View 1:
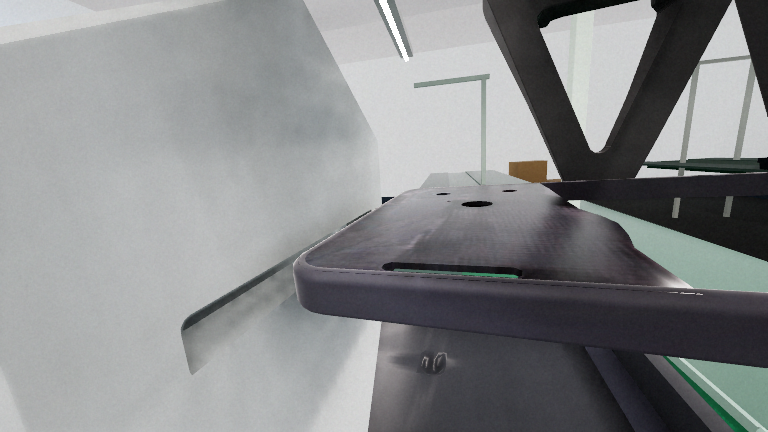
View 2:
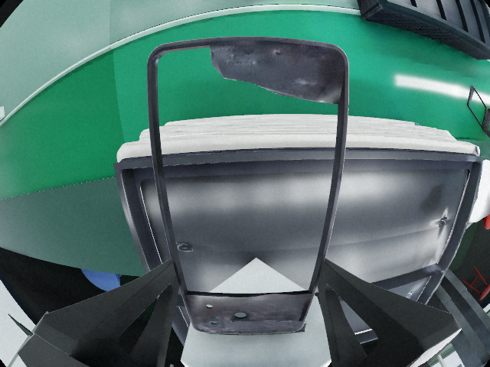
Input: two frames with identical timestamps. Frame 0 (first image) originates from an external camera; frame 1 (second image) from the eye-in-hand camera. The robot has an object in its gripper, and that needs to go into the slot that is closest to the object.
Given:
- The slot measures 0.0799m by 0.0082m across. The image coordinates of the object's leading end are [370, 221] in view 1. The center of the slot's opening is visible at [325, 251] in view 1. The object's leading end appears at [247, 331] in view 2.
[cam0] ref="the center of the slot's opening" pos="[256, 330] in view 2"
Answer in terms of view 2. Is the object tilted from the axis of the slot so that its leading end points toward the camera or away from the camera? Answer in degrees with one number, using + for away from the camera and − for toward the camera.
1
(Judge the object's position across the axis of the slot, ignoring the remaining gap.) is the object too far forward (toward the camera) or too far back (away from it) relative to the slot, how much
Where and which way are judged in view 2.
too far forward, 6.4 mm
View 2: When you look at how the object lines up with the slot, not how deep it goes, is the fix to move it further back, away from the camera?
Yes
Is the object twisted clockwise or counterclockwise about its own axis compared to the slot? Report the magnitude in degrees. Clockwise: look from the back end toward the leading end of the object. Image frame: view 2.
Counterclockwise, 2 degrees
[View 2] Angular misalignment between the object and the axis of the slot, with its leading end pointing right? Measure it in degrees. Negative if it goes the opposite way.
-3
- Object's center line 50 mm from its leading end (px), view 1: [589, 219]
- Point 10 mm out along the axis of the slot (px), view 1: [360, 252]
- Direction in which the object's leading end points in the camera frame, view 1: [-0.94, 0.01, 0.34]
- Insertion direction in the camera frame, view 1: [-0.96, 0.01, 0.28]
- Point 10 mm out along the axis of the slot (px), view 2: [256, 324]
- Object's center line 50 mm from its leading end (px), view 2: [248, 289]
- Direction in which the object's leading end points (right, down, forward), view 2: [0.01, 0.94, 0.35]
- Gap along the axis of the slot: 11.2 mm
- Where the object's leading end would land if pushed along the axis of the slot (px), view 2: [248, 338]
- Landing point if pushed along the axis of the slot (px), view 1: [333, 221]
